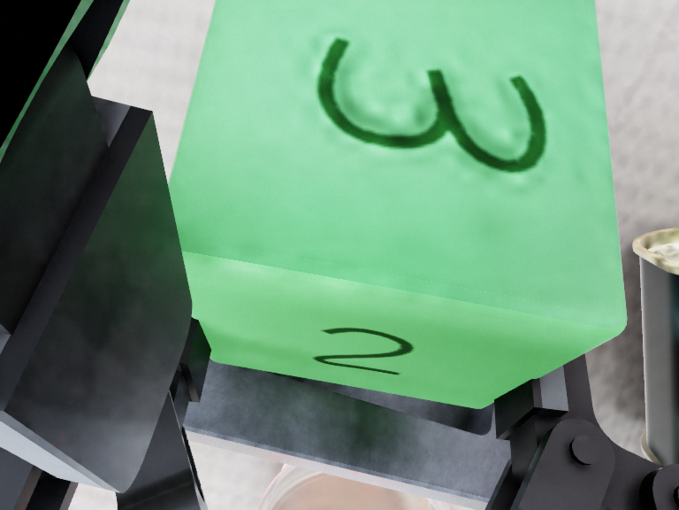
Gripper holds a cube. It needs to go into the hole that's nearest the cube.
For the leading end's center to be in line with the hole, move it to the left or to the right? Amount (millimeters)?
Right, 9.6 mm
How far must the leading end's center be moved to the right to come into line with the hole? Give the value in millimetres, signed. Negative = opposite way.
9.6
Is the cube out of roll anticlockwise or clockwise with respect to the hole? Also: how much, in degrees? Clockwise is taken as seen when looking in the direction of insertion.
Anticlockwise, 6.5°
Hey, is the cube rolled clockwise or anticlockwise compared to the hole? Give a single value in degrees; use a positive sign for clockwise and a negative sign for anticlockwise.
-6.5
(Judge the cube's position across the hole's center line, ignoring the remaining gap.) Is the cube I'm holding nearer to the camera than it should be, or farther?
It's nearer than it should be.
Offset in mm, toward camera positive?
4.9 mm
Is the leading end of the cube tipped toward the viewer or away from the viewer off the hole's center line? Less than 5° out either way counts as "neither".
neither
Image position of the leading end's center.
x=359, y=255
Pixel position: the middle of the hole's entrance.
x=386, y=278
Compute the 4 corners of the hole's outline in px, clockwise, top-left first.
x=299, y=146, x=516, y=197, x=490, y=435, x=232, y=374
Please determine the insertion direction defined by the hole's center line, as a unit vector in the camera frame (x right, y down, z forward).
[-0.08, 0.39, 0.92]
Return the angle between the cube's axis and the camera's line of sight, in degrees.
24.6°
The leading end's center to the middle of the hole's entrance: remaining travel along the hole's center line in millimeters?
20.2 mm
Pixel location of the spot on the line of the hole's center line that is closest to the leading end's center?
x=397, y=252
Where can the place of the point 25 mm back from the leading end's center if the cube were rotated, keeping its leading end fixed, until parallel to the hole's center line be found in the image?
x=371, y=214
